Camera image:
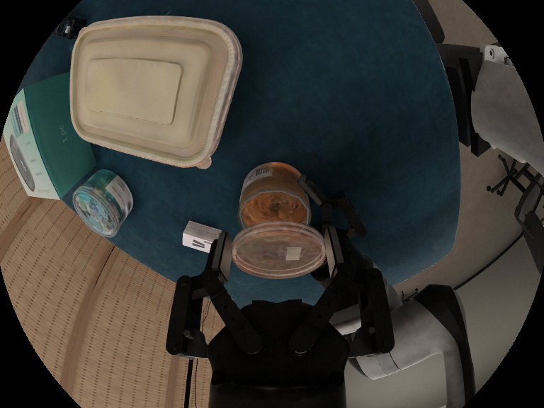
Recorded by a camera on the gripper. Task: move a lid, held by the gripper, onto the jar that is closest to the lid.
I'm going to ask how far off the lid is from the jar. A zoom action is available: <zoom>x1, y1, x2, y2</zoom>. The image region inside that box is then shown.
<zoom>190, 140, 360, 310</zoom>
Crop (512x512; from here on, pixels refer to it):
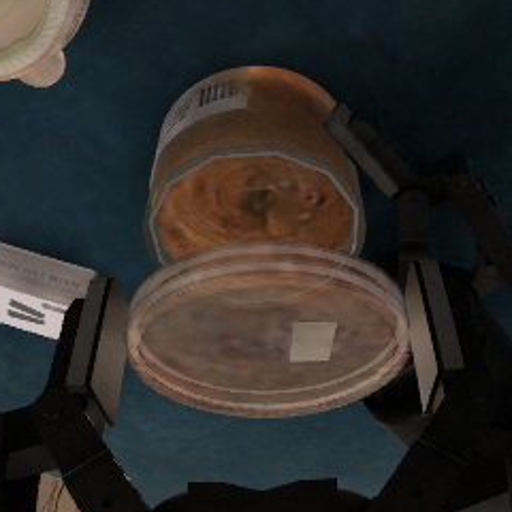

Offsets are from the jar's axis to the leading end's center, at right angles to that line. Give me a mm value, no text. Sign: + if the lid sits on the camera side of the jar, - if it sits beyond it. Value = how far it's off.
5

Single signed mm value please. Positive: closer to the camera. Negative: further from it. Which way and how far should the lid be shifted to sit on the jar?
-5

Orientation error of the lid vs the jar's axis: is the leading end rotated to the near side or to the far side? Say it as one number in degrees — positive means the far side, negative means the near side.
-4.8

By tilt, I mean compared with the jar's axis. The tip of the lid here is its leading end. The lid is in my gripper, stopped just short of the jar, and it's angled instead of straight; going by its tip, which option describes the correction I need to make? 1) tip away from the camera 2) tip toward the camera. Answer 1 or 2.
1

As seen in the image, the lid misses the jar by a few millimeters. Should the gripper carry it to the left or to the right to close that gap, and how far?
To the left, 4 mm

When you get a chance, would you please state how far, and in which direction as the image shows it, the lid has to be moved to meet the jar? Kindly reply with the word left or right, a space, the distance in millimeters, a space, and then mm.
left 4 mm
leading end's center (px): (267, 330)
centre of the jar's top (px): (254, 236)
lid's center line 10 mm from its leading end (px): (268, 358)
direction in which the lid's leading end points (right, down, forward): [0.01, -0.70, 0.71]
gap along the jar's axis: 47 mm
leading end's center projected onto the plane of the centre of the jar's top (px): (265, 226)
